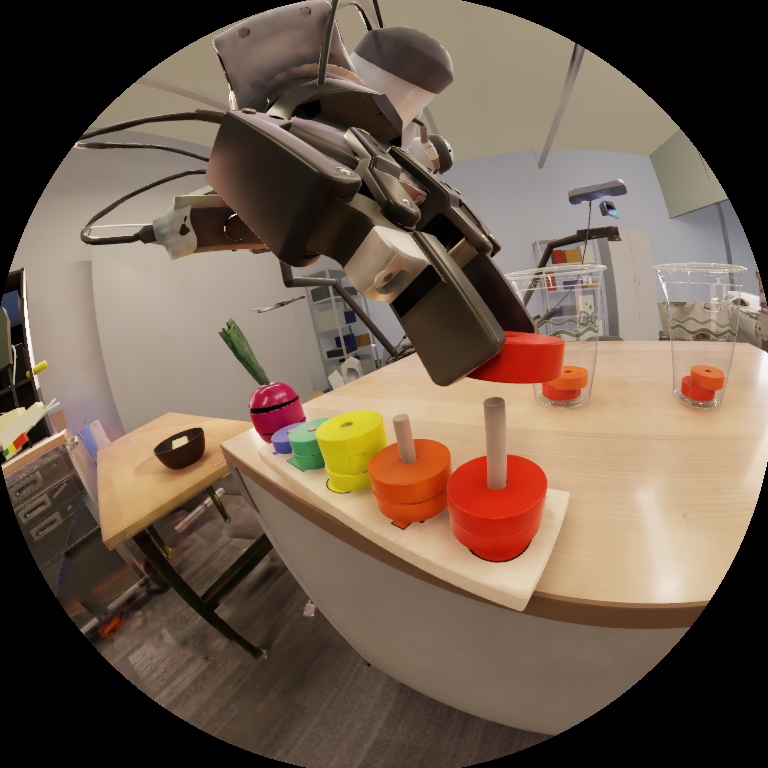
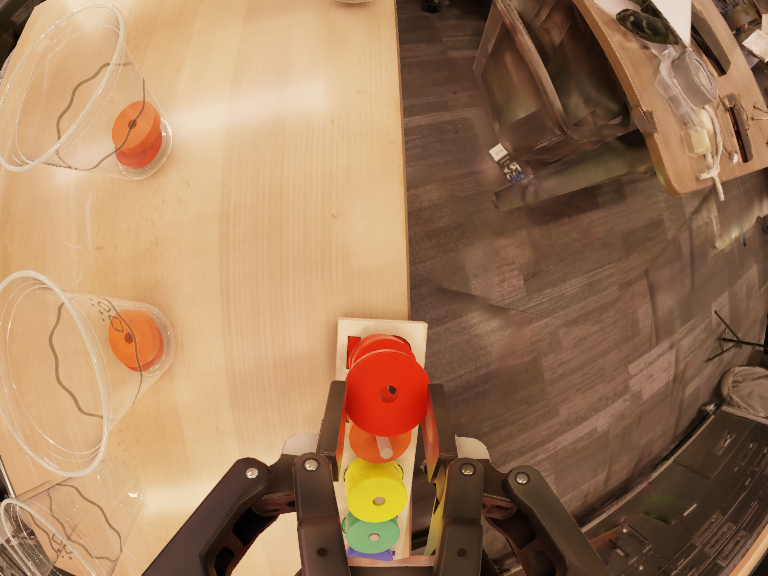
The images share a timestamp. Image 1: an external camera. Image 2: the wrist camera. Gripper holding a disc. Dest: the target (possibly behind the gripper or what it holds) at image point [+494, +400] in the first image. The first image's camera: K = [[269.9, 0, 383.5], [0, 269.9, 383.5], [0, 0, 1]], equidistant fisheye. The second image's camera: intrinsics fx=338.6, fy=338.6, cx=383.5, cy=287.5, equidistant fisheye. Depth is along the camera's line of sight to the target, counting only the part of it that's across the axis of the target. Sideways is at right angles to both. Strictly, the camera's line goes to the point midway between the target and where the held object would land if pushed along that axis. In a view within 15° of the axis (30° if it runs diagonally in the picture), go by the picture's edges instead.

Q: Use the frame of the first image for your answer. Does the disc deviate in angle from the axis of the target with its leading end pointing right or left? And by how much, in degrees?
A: left, 9°
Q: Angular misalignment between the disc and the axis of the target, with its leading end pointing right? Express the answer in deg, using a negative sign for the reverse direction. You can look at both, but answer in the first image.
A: -9
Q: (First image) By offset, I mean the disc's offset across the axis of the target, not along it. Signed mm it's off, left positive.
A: -4 mm
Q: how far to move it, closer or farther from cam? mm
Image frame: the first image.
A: closer, 5 mm
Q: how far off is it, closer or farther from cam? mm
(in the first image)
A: farther, 5 mm
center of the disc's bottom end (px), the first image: (504, 368)
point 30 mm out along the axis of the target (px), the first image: (481, 299)
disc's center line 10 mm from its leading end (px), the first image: (505, 335)
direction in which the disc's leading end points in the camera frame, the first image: [0.04, 0.96, 0.27]
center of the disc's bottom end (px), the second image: (386, 390)
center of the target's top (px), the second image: (396, 388)
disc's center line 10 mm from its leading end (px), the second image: (387, 395)
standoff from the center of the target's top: 8 mm
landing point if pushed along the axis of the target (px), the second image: (383, 384)
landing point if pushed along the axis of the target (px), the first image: (506, 393)
